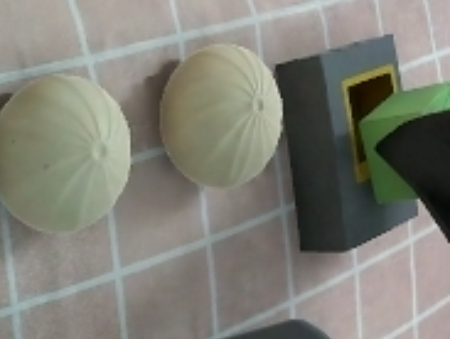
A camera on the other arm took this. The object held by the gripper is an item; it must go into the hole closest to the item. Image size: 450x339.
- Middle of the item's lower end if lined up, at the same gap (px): (380,121)
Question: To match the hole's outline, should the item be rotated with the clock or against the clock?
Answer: with
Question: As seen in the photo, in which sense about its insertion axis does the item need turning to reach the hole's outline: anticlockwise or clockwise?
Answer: clockwise
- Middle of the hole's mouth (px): (376,122)
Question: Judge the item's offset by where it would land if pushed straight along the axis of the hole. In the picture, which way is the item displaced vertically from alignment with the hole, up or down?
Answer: Down
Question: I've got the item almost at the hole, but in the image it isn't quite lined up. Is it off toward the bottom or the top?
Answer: bottom
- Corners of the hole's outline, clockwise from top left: (346,86), (390,71), (403,156), (359,175)
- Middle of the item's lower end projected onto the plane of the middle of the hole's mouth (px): (381,147)
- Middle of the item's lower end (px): (385,147)
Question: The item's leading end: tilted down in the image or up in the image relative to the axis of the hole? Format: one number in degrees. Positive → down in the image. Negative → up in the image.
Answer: 0.6
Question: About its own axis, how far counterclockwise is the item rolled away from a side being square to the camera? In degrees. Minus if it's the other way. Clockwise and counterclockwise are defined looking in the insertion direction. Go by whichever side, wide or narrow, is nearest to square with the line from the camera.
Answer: 18.9
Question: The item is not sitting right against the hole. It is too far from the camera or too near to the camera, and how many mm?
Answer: Too far from the camera, by 3.0 mm.
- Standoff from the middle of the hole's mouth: 2.3 mm
